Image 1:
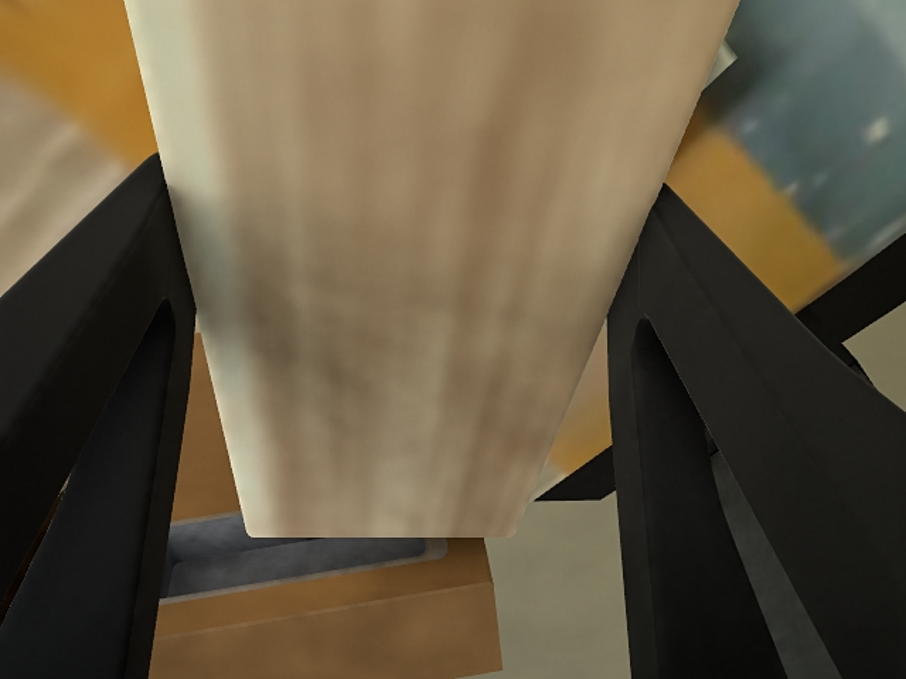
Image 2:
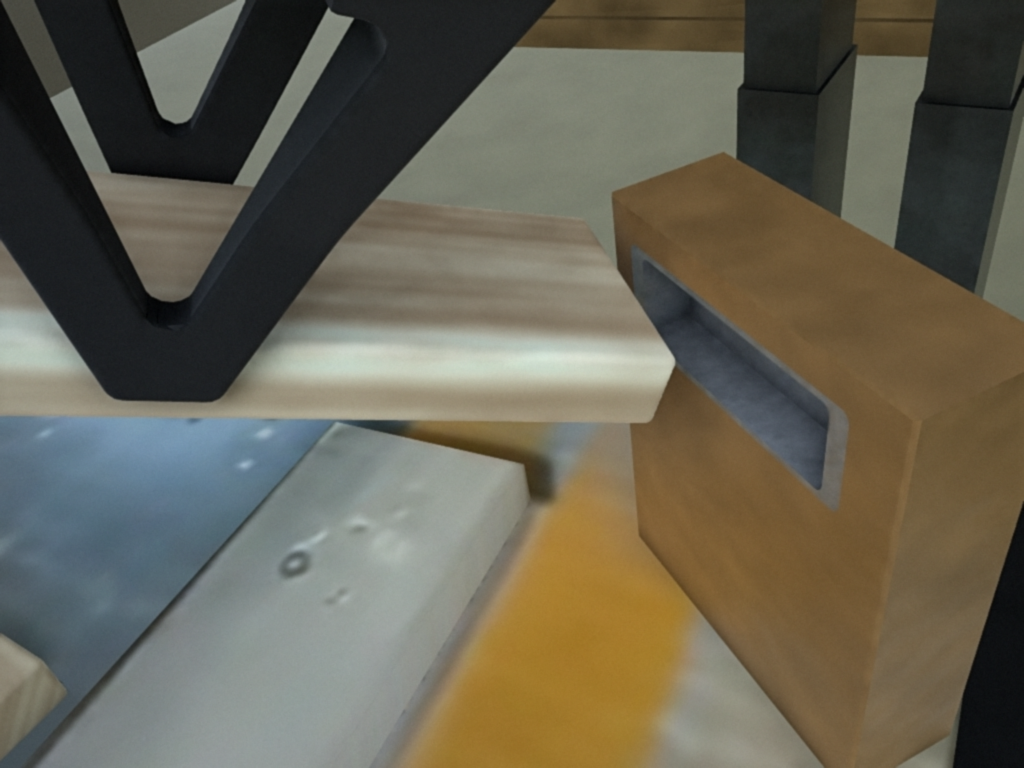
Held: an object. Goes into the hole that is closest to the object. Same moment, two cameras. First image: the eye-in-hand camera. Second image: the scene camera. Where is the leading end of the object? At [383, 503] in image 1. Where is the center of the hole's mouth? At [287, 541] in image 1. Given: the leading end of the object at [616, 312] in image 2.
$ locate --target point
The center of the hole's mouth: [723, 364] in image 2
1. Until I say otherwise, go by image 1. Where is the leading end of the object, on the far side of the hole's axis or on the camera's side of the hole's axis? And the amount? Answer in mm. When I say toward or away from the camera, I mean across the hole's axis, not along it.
Camera's side, 7 mm
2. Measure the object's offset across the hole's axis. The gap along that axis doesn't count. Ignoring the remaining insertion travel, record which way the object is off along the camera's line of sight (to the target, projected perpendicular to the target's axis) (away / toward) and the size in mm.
Toward, 7 mm
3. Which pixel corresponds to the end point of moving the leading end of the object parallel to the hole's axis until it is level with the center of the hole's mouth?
[390, 539]
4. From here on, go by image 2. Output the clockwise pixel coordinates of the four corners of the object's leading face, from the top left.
[586, 216], [680, 360], [652, 426], [567, 275]
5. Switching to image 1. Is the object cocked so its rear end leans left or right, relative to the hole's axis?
Right
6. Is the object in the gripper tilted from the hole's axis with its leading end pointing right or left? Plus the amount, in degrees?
Left, 5.2°
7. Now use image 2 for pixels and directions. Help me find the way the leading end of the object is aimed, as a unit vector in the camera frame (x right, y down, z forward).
[0.94, 0.02, 0.34]
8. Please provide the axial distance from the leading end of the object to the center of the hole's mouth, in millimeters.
10 mm
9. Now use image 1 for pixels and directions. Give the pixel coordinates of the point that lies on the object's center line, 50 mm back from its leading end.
[397, 350]
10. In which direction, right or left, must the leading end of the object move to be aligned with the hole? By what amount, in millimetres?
Left, 19 mm
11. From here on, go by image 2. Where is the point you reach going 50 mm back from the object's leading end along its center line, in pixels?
[344, 296]
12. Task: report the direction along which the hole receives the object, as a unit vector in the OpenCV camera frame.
[0.90, -0.37, 0.25]
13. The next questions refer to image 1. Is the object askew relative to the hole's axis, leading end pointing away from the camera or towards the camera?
Away
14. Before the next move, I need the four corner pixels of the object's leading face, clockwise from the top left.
[253, 468], [509, 470], [515, 540], [246, 540]
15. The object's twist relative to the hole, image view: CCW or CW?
CW
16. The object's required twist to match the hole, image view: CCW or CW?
CCW
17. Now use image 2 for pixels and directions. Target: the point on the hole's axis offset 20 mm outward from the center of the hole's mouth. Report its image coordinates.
[623, 407]
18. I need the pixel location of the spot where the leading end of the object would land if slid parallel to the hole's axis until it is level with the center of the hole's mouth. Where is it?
[661, 294]
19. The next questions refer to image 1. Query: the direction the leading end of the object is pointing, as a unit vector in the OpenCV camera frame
[-0.11, 0.57, 0.81]
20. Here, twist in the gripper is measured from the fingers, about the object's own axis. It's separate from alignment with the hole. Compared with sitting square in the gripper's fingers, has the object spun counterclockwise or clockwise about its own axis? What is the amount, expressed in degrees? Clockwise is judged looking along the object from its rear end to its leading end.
Counterclockwise, 1.2°
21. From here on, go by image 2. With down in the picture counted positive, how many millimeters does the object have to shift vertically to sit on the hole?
16 mm
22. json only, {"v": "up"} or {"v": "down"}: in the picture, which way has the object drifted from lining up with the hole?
{"v": "up"}
